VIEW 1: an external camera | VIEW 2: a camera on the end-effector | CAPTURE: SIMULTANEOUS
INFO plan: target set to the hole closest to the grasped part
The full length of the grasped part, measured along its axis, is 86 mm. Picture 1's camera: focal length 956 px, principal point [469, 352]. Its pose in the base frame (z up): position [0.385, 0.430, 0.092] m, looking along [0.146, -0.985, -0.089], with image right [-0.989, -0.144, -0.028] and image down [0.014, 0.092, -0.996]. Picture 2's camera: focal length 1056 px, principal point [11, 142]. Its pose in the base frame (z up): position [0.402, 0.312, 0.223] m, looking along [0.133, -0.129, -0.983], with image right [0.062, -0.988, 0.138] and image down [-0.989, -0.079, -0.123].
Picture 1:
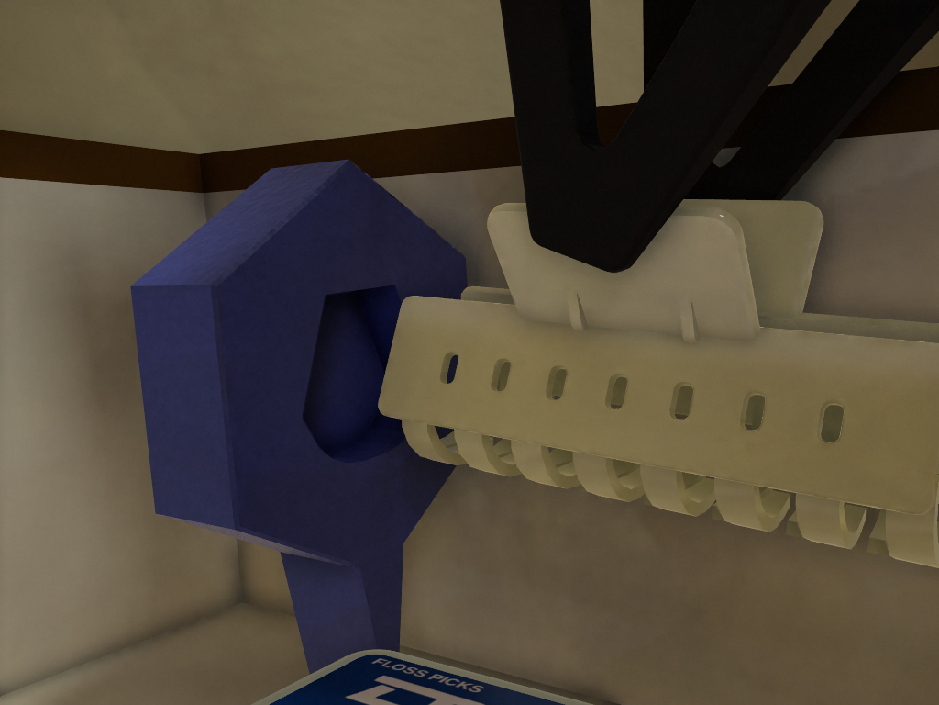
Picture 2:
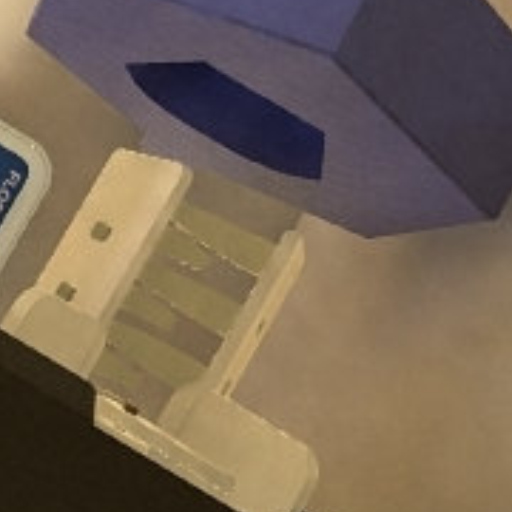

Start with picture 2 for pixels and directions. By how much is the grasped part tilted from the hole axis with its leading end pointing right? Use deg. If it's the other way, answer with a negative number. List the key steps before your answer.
Leading end at [219, 200]
30 mm back along its center line: [116, 378]
If it were straight, that would be at [120, 380]
The difference has a component of 3.9 px left
At about 7.09 px/mm, that's 3.9 / 7.09 = 0.6 mm
Its tail end leans asin(0.6 / 30) = 1° that way, so its leading end points right
So: 1
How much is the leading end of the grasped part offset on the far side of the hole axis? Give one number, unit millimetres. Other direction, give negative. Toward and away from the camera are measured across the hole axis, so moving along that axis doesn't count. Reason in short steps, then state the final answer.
Picture 2: leading end at [219, 200], hole at [231, 117]
Picture 1: leading end at [433, 370], hole at [368, 374]
Let g be the gap along the axis, d the offset away from picture 2's camera, and s the offset to the right in picture 2
s ≈ 4.4 mm
In picture 2 it looks 11.6 mm out along the axis: 0.96 g + 0.3 d = 11.6
In picture 1 it looks -1.2 mm across the axis (down is positive): 0.93 d - 0.38 s = -1.2
Solving: g = 11.9 mm, d = 0.5 mm
So: 0.5
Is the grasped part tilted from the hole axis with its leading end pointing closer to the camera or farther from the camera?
closer
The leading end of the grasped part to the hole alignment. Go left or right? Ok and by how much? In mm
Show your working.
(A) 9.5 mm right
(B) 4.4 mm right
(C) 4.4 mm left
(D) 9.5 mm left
Leading end at [219, 200], hole at [231, 117]
Gap along the axis ≈ 12.1 mm
Pushed straight in, it lands at [256, 131]
Its miss has a component of 29.5 px right
Scale that way ≈ 6.78 px/mm
Offset = 29.5 / 6.78 = 4.4 mm
So: C
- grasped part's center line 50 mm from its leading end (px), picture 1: [695, 409]
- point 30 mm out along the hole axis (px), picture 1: [503, 381]
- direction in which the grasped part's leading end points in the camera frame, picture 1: [-0.82, -0.10, 0.57]
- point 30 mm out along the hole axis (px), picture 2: [134, 291]
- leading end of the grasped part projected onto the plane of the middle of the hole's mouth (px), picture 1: [383, 368]
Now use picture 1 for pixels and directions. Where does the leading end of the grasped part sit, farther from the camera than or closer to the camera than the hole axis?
farther
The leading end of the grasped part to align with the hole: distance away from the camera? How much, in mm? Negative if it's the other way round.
-4.2
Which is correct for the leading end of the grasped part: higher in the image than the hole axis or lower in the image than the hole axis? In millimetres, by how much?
higher, 1.2 mm
